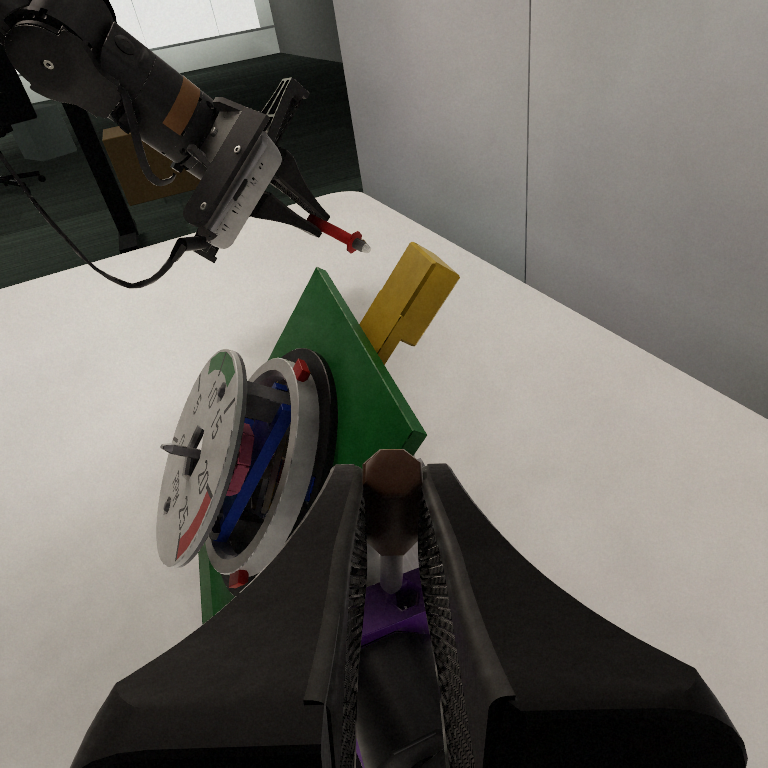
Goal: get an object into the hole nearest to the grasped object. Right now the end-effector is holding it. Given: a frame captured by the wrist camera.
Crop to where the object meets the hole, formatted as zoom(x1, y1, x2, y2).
zoom(330, 500, 460, 630)
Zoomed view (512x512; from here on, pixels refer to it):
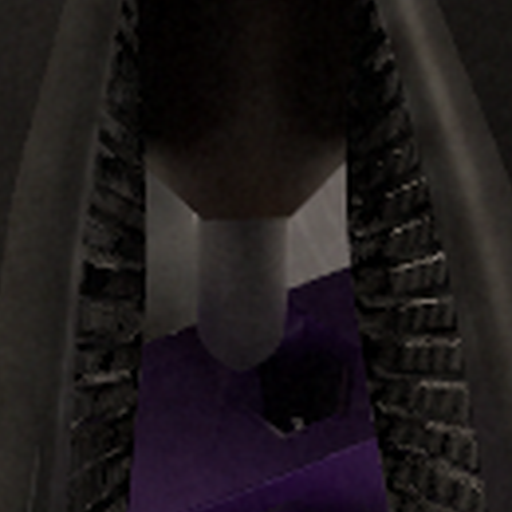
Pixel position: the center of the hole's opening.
(292, 375)
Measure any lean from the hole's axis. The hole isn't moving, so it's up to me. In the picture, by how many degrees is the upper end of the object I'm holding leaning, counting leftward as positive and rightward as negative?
-6°
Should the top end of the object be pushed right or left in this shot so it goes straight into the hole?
Left.
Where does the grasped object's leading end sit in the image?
(240, 357)
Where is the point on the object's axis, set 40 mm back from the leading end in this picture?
(244, 80)
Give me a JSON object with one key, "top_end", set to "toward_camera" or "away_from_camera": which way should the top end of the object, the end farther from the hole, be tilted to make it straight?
{"top_end": "away_from_camera"}
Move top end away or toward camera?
away
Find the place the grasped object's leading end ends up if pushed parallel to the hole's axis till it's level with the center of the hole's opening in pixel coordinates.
(245, 376)
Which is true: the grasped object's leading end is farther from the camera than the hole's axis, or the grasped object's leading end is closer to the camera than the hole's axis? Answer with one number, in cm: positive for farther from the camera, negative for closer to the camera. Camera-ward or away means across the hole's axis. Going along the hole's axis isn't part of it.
0.08
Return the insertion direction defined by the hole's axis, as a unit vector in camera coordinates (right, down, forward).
[0.14, 0.80, 0.59]
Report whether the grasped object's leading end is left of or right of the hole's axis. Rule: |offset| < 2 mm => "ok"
Left
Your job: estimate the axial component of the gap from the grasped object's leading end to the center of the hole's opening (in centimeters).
0.24 cm
